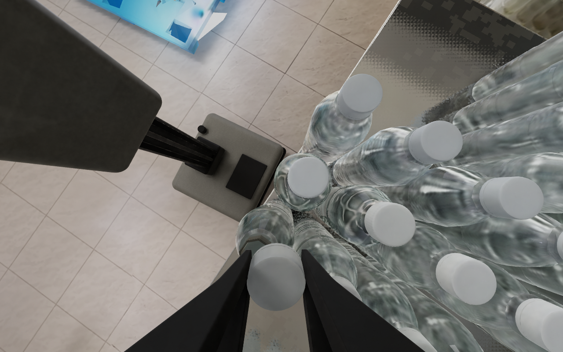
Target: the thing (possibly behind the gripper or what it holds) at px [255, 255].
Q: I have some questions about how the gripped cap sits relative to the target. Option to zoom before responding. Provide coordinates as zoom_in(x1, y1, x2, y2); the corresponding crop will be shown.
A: zoom_in(200, 190, 340, 330)
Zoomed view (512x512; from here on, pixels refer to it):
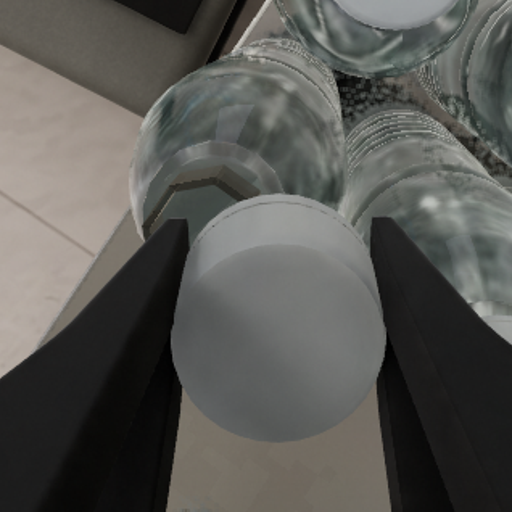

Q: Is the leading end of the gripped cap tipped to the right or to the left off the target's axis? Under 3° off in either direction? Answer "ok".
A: Left

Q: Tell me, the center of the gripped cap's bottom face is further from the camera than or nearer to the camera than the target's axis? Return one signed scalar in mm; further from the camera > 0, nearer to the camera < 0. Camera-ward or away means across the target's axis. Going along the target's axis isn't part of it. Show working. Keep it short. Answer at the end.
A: Leading end at (278,284), target at (202,239)
Gap along the axis ≈ 26.6 mm
Pushed straight on, it lands at (287,230)
Its miss has a component of 38.9 px nearer to the camera
Scale that way ≈ 5.56 px/mm
Offset = 38.9 / 5.56 = 7.0 mm
=> -7.0

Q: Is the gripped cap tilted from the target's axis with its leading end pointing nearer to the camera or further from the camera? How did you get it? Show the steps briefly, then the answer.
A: Leading end at (278,284)
10 mm back along its center line: (278,326)
If it were straight, that would be at (273,312)
The difference has a component of 11.5 px further from the camera
At about 7.68 px/mm, that's 11.5 / 7.68 = 1.5 mm
Its tail end leans asin(1.5 / 10) = 9° that way, so its leading end points nearer to the camera
=> Nearer
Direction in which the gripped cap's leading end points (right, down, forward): [-0.03, -0.10, 0.99]
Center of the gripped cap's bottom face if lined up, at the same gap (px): (173,296)
